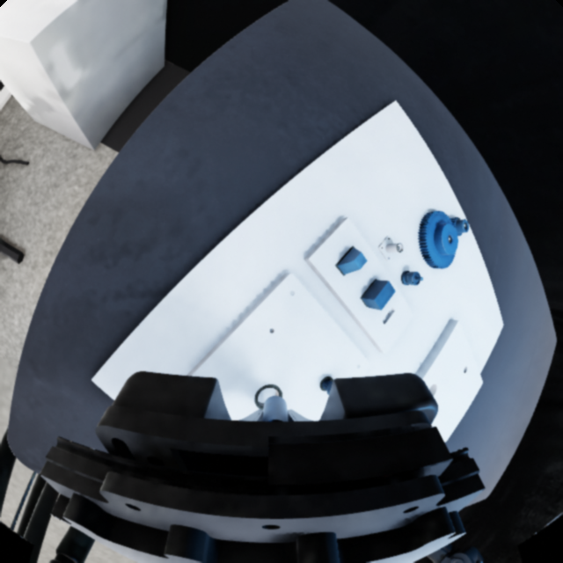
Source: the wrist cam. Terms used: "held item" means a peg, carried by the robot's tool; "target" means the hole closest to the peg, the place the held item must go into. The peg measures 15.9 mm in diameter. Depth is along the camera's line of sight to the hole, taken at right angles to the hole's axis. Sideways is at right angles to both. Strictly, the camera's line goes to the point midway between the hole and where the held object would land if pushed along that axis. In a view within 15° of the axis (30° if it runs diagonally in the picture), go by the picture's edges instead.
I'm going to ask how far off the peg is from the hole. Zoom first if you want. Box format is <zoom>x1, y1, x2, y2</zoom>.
<zoom>240, 360, 340, 460</zoom>
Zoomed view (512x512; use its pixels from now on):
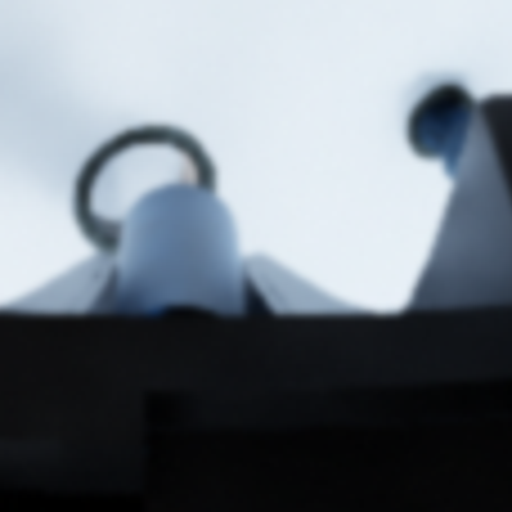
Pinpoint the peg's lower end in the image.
(179, 236)
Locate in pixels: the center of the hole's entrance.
(145, 195)
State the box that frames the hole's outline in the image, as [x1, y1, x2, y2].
[89, 143, 200, 245]
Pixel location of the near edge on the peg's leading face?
(149, 189)
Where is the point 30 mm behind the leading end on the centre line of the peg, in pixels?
(179, 311)
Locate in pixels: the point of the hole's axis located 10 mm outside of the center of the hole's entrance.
(168, 225)
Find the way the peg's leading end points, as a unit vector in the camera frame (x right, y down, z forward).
[-0.02, 0.15, 0.99]
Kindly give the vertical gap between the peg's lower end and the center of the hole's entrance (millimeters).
14 mm
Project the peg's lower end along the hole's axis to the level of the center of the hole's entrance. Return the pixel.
(147, 192)
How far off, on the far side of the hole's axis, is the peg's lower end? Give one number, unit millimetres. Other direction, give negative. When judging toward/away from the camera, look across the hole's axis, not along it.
0
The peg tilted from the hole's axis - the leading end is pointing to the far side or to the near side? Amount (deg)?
far side, 21 degrees
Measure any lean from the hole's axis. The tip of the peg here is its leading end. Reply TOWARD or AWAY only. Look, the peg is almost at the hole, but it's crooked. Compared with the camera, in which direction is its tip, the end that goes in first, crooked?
AWAY
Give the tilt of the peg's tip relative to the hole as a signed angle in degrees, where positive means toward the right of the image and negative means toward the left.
+10°
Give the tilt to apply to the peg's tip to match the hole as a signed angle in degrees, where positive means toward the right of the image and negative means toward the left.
-10°
